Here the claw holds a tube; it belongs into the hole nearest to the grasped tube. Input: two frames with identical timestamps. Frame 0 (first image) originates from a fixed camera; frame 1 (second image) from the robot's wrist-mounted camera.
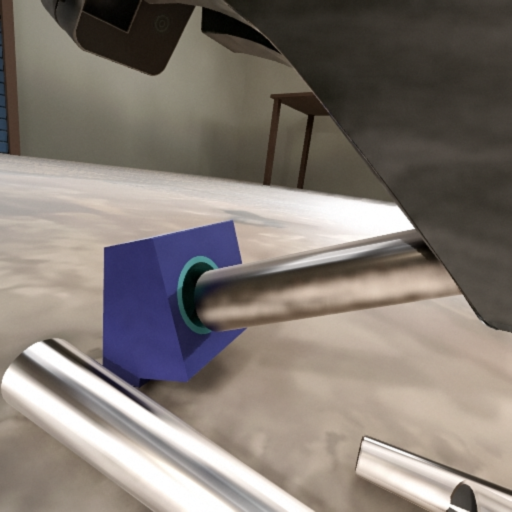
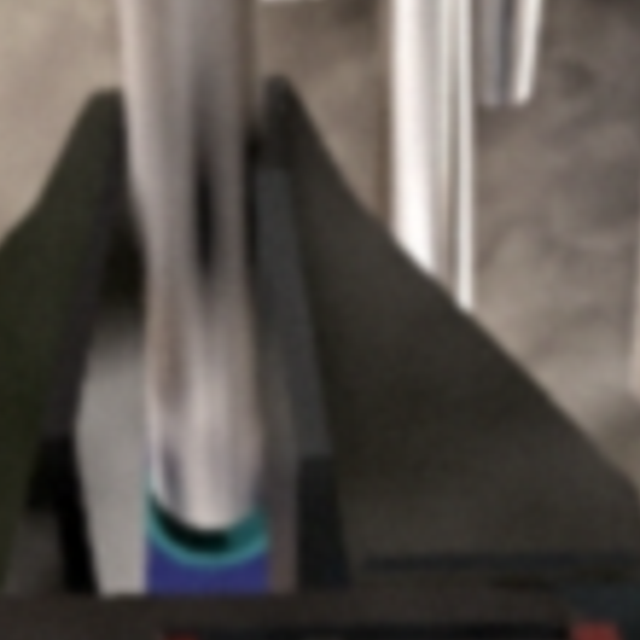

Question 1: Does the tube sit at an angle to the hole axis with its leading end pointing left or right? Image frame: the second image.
left

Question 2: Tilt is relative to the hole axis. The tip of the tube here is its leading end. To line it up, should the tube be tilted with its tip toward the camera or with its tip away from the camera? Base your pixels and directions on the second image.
Tilt it 7° with its tip toward the camera.

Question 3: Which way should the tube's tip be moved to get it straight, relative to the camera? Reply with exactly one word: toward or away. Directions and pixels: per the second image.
toward

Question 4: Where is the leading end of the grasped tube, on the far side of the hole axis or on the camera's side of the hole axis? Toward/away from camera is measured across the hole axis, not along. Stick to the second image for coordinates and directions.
far side

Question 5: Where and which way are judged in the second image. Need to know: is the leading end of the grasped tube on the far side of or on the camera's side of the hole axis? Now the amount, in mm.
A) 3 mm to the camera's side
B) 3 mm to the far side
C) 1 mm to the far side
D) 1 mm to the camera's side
B
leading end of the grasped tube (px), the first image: (215, 300)
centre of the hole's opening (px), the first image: (204, 294)
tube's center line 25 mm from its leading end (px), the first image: (278, 289)
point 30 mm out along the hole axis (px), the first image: (284, 288)
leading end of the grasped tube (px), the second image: (211, 472)
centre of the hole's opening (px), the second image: (215, 496)
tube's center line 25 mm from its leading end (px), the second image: (208, 407)
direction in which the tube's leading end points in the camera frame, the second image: [0.04, 0.49, 0.87]
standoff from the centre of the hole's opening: 4 mm
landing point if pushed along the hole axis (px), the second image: (213, 483)
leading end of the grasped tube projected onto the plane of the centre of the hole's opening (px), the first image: (206, 301)

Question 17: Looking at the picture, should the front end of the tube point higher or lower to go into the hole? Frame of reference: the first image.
higher

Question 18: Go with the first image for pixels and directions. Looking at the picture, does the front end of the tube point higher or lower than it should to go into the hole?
lower

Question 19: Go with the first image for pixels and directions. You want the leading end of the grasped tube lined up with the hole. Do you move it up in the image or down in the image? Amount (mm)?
2 mm up
